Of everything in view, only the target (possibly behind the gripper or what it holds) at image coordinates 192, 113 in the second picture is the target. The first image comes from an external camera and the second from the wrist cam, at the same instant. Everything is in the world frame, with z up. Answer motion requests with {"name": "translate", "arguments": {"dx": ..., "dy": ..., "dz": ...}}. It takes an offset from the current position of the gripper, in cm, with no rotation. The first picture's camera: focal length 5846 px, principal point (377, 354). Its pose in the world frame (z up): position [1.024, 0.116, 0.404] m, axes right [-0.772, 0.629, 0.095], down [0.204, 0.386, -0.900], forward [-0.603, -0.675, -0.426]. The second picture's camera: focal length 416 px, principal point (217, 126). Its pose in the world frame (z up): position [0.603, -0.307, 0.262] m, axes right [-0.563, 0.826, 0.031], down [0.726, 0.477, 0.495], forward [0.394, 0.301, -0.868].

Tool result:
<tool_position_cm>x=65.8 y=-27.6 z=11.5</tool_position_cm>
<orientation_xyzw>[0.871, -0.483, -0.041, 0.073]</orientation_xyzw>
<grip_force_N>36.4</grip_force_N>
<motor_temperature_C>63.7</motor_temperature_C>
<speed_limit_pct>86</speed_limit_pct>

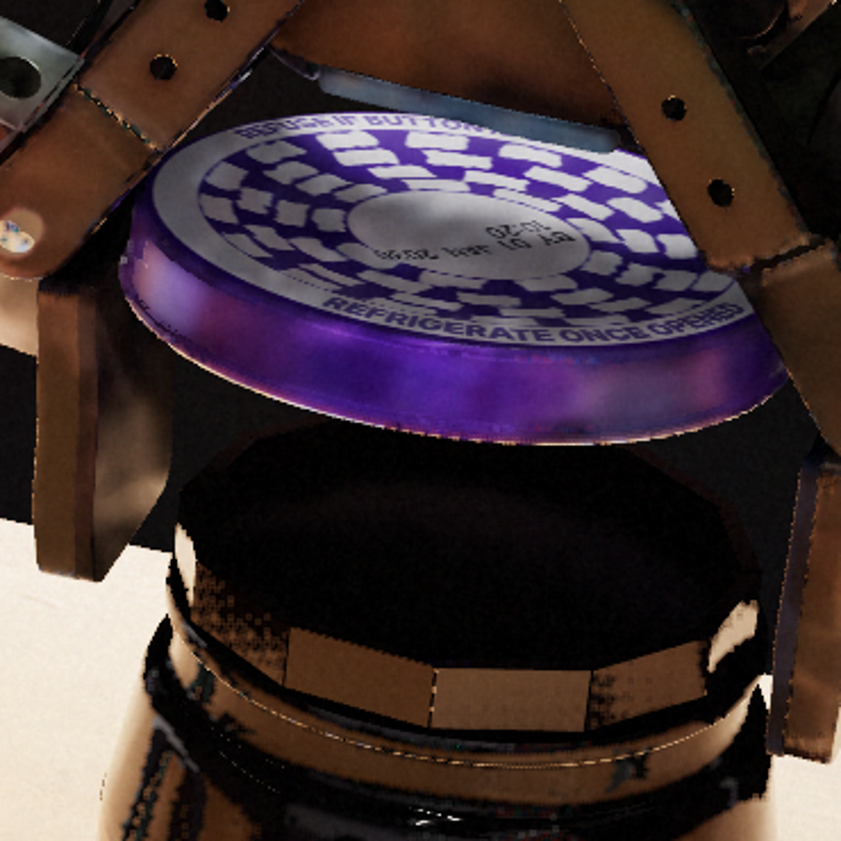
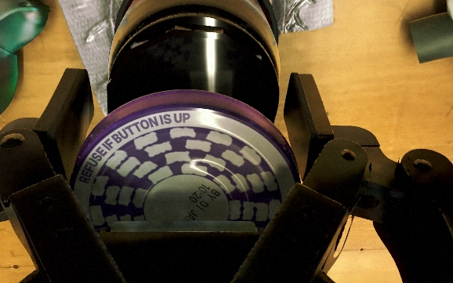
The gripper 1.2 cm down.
{"name": "translate", "arguments": {"dx": 0.0, "dy": 0.0, "dz": -1.2}}

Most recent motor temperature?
63.7 C

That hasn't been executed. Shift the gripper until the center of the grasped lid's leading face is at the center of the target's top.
{"name": "translate", "arguments": {"dx": -1.0, "dy": -0.6, "dz": -2.9}}
